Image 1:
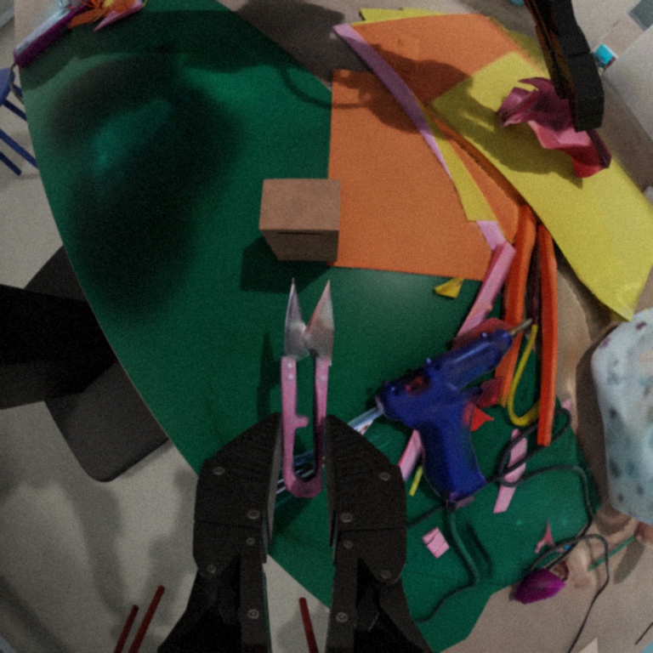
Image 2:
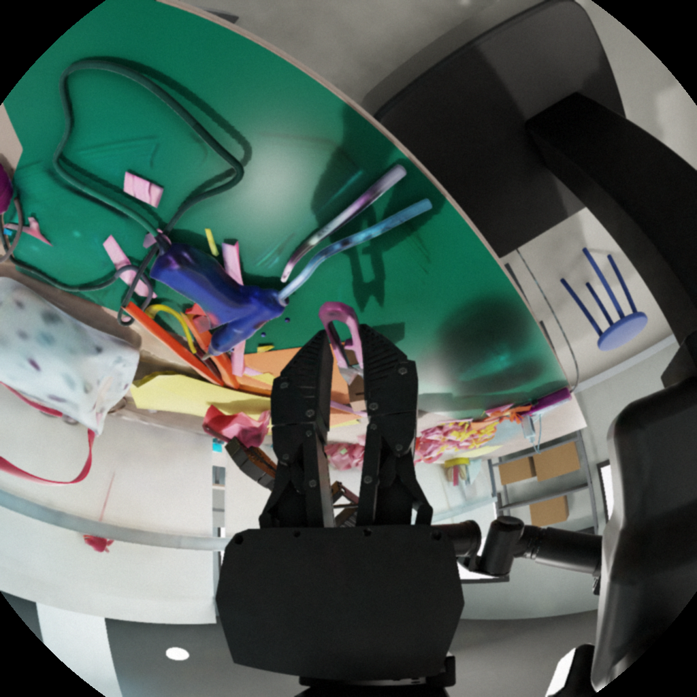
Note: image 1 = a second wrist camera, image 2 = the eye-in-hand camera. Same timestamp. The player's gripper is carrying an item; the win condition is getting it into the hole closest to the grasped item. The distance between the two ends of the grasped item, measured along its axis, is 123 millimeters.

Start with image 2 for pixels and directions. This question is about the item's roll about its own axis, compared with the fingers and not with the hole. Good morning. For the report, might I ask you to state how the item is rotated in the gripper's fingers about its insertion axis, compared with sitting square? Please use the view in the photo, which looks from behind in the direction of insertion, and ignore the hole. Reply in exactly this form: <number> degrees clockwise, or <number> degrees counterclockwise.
7 degrees clockwise
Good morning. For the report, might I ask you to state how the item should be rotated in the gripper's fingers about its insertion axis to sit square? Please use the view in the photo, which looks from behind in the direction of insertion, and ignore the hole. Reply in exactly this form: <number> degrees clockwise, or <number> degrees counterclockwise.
7 degrees counterclockwise
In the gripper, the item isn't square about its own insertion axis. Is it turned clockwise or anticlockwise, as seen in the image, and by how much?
clockwise, 7°
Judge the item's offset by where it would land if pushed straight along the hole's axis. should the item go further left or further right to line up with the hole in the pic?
further right
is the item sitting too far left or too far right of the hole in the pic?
too far left
